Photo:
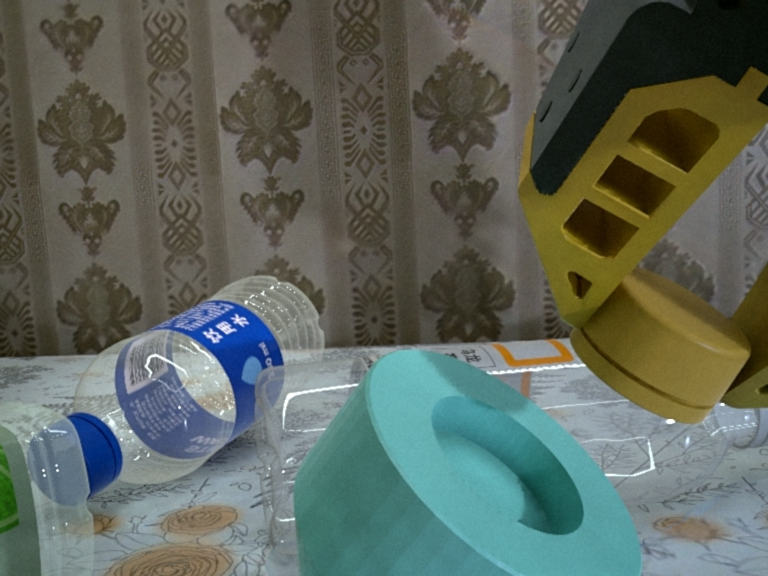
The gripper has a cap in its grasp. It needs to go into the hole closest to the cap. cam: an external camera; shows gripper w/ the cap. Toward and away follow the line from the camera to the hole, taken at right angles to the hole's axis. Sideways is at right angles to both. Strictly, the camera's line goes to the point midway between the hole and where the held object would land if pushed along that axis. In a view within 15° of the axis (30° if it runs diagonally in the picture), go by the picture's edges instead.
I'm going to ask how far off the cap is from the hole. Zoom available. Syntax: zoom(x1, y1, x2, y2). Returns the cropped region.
zoom(308, 116, 768, 576)
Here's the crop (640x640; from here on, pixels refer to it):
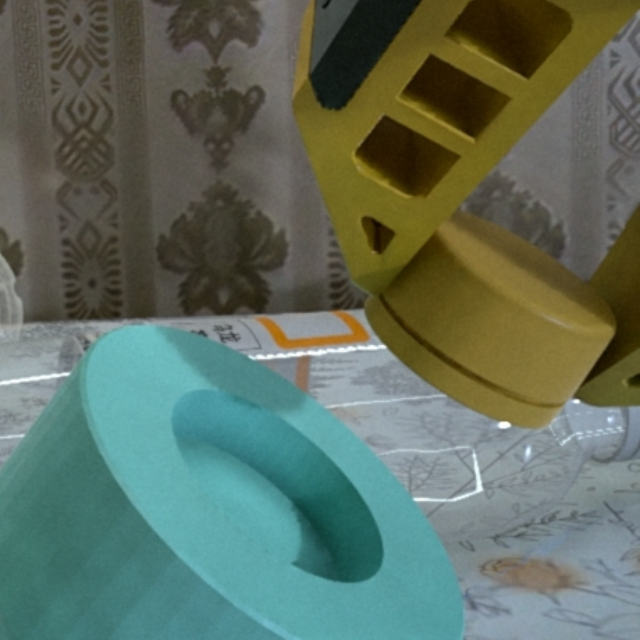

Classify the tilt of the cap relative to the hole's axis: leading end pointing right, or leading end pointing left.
right

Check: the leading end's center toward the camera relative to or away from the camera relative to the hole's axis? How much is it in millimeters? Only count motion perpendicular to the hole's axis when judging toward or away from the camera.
13 mm away

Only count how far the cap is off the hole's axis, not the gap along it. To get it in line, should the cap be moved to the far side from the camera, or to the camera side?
To the camera side, 13 mm.

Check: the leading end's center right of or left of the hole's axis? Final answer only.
right

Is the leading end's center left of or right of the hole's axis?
right

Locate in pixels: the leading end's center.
(457, 359)

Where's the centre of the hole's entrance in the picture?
(278, 480)

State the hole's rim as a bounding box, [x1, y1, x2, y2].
[171, 389, 383, 582]

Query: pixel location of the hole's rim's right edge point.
(379, 570)

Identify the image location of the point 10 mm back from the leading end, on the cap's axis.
(496, 301)

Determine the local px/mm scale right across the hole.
7.4

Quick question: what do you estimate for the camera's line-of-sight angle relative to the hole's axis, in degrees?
64.2

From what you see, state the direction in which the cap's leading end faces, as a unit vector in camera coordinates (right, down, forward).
[-0.44, 0.82, 0.37]

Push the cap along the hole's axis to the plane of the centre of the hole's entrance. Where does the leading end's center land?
(344, 487)
